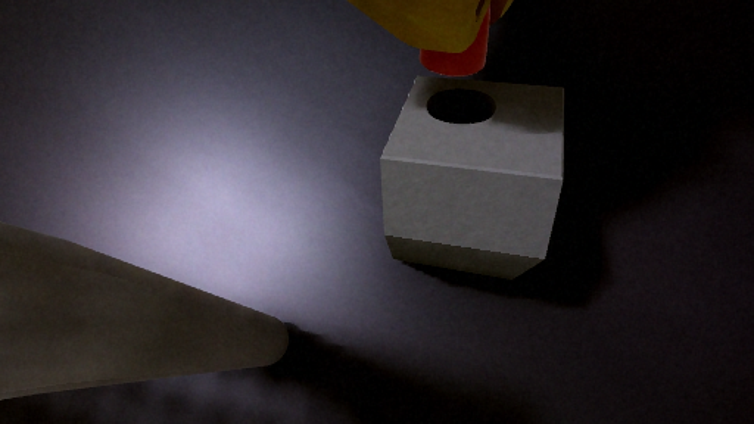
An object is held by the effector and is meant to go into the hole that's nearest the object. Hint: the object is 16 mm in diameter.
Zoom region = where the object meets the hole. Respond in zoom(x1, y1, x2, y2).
zoom(390, 10, 570, 190)
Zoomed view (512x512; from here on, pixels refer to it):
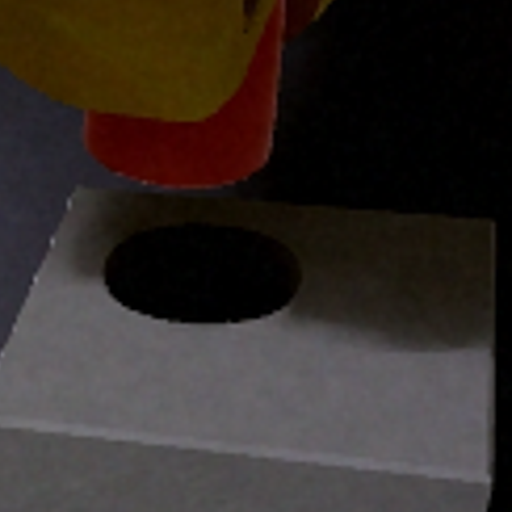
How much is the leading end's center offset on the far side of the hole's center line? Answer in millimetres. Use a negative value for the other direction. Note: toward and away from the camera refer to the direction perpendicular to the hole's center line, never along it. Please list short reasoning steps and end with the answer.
Leading end at (175, 146), hole at (201, 271)
Gap along the axis ≈ 10.1 mm
Pushed straight in, it lands at (170, 251)
Its miss has a component of 19.5 px further from the camera
Scale that way ≈ 5.65 px/mm
Offset = 19.5 / 5.65 = 3.5 mm
So: 3.5
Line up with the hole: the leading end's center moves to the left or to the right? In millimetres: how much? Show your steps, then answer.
Leading end at (175, 146), hole at (201, 271)
Gap along the axis ≈ 10.1 mm
Pushed straight in, it lands at (170, 251)
Its miss has a component of 32.4 px to the left
Scale that way ≈ 11.31 px/mm
Offset = 32.4 / 11.31 = 2.9 mm
So: Right, 2.9 mm
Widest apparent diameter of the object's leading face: 188 px
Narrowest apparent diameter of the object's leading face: 85 px
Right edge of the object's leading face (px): (271, 154)
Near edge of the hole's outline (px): (199, 326)
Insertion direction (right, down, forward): [0.05, 0.75, 0.66]
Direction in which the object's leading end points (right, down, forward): [-0.03, 0.74, 0.67]
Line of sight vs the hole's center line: 60 deg
